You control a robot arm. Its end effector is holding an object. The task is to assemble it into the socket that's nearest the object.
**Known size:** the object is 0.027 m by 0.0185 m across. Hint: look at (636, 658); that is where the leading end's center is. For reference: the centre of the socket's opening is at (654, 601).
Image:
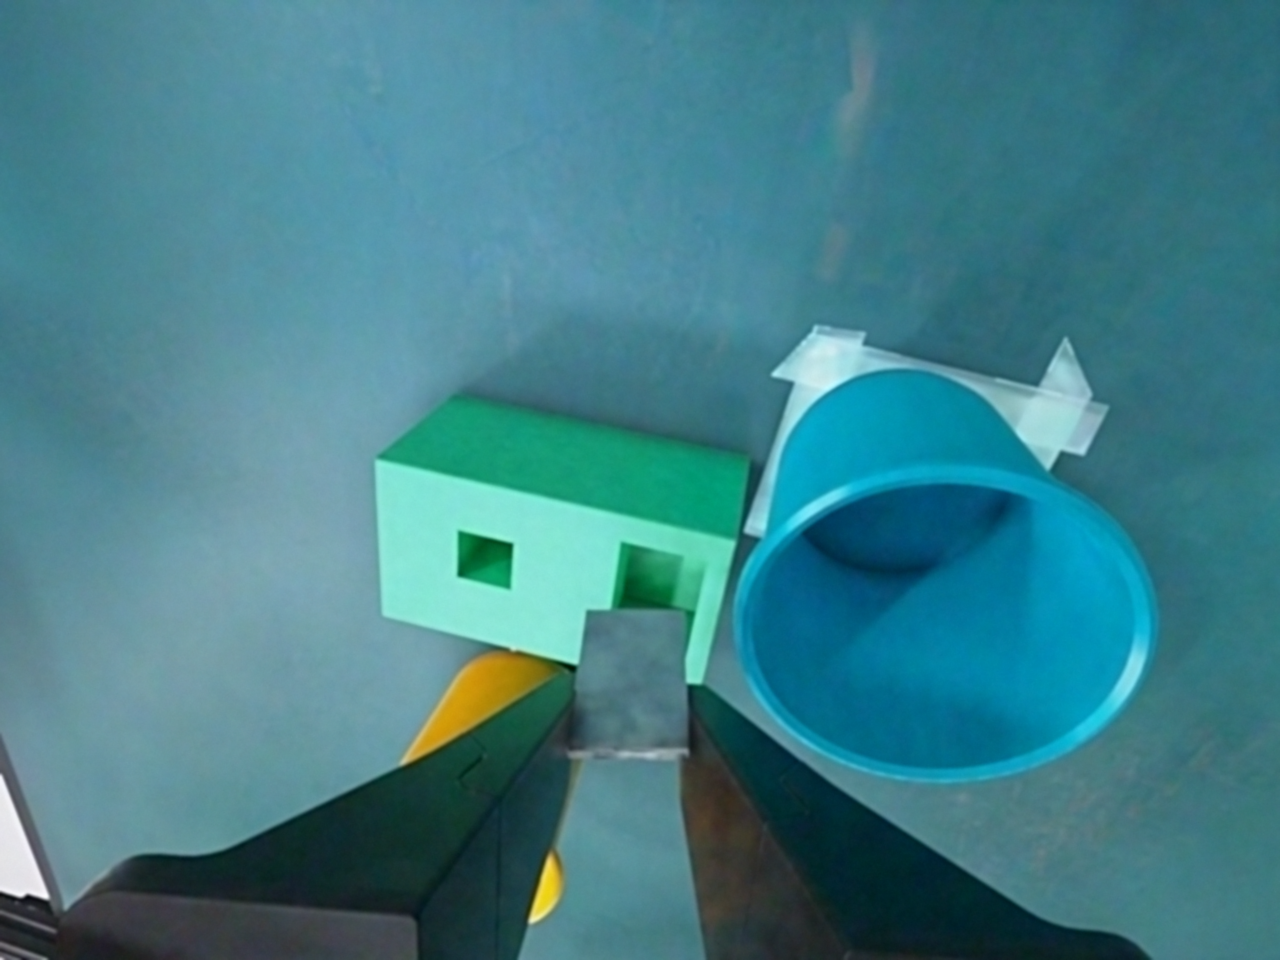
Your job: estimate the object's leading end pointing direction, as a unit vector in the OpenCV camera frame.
[0.04, -0.56, 0.83]
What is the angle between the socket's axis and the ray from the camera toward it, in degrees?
38 deg
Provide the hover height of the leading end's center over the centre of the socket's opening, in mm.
26 mm
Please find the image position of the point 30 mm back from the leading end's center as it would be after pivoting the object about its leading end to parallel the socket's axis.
(598, 784)
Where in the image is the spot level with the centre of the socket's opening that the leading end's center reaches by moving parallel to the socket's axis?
(659, 583)
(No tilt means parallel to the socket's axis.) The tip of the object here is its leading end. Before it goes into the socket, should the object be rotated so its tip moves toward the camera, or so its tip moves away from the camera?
It should be rotated so its tip moves away from the camera.
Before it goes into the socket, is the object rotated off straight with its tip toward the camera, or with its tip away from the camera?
It's rotated with its tip toward the camera.
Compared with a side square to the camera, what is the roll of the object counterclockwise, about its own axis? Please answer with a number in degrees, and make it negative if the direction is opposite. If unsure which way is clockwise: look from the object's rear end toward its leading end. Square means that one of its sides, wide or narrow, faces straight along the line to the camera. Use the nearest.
3
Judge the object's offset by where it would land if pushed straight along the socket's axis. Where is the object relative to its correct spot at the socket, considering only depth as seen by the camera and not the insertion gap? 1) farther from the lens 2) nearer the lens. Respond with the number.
2
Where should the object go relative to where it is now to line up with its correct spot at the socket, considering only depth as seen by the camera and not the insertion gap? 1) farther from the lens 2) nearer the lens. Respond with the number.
1
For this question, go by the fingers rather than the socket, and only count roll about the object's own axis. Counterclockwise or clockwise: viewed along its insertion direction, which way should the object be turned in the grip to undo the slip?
It should be turned clockwise in the grip.
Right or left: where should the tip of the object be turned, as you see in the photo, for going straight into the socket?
right
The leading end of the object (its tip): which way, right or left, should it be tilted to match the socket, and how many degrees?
Right, 11°
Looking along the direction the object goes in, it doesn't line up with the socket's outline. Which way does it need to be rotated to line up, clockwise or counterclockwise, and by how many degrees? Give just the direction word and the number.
clockwise 8
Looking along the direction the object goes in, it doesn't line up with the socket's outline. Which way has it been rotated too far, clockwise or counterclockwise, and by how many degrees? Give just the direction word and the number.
counterclockwise 8
